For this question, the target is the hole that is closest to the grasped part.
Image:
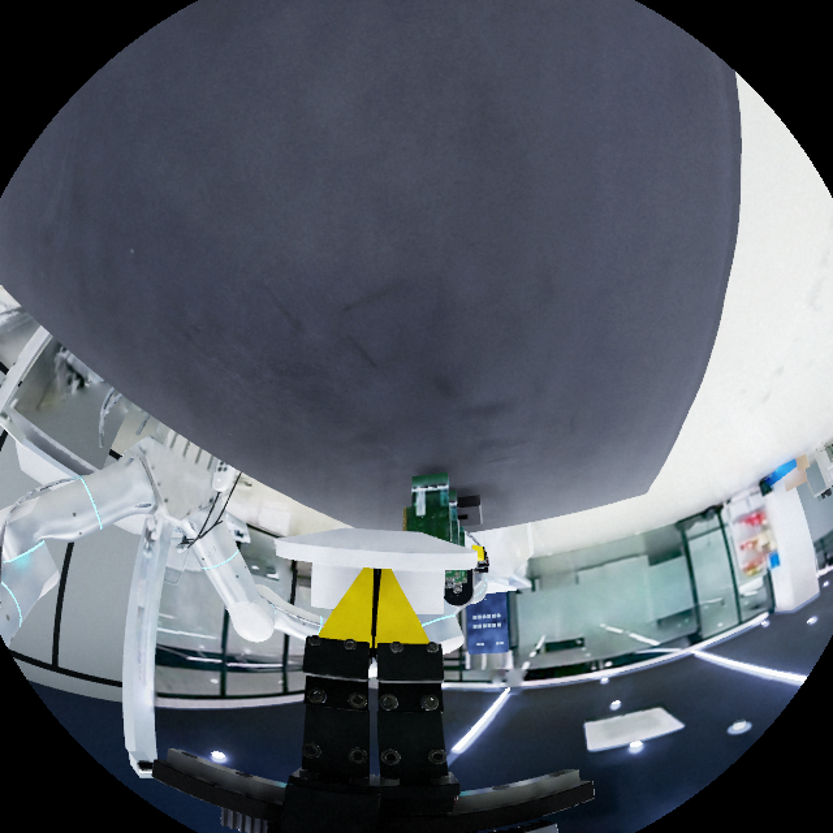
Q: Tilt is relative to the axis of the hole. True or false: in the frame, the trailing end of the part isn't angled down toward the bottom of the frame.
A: True
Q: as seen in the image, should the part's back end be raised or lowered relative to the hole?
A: it should be lowered.
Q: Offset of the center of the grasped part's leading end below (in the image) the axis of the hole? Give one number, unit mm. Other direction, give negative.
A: 1
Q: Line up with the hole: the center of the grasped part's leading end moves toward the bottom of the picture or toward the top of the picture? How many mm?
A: up, 1 mm
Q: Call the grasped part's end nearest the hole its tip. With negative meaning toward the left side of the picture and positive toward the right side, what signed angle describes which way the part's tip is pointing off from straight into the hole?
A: -20°
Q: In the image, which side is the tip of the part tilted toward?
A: Left
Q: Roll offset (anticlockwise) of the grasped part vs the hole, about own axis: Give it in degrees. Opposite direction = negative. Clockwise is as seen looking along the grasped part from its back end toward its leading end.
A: -7
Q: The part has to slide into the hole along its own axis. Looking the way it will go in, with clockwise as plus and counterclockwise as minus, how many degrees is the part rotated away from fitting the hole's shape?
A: +7°
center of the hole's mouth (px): [443, 519]
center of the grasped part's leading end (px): [382, 533]
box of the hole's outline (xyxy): [420, 514, 468, 523]
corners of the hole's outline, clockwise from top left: [420, 518], [467, 514], [468, 518], [420, 523]
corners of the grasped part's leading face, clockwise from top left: [349, 527], [415, 531], [415, 537], [349, 533]
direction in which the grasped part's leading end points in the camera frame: [-0.09, 0.31, 0.95]
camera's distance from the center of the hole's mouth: 54.6 cm
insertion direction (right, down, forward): [0.25, 0.23, 0.94]
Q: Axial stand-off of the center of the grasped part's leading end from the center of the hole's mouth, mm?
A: Can't tell exactly from nearly end-on: about 187 to 242 mm. A look from the side would settle it.
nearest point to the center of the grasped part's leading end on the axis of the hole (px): [408, 533]
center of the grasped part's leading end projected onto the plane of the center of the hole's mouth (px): [426, 519]
